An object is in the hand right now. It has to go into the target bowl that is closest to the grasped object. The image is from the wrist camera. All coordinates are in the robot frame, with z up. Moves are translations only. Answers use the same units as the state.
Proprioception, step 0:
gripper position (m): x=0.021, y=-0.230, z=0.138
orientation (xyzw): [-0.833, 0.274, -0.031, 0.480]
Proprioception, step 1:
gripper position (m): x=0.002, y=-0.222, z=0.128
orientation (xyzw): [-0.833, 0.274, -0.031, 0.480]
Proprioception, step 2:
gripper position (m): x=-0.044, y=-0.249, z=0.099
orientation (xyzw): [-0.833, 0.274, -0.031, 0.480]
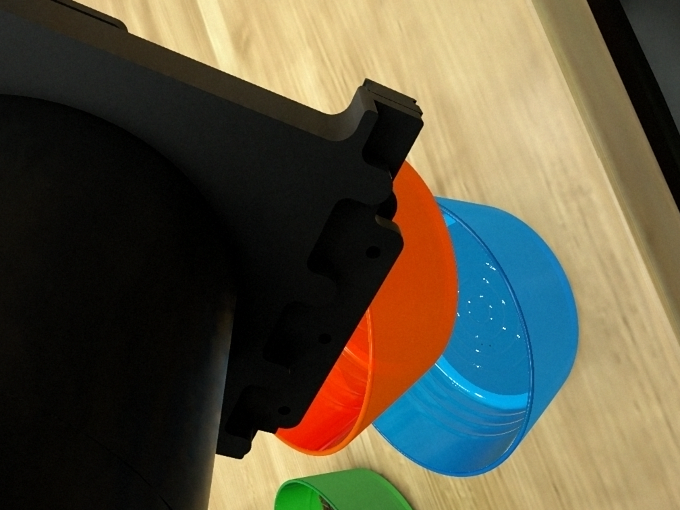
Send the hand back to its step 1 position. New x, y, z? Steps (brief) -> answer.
Now at x=-0.044, y=-0.249, z=0.099
Move by x=0.046, y=0.027, z=0.029
x: -0.044 + 0.046 = 0.002
y: -0.249 + 0.027 = -0.222
z: 0.099 + 0.029 = 0.128
So: x=0.002, y=-0.222, z=0.128
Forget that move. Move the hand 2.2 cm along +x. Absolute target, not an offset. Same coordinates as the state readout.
x=-0.022, y=-0.249, z=0.099
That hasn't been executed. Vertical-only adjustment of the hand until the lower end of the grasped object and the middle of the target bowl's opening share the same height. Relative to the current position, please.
x=0.000, y=0.000, z=-0.013
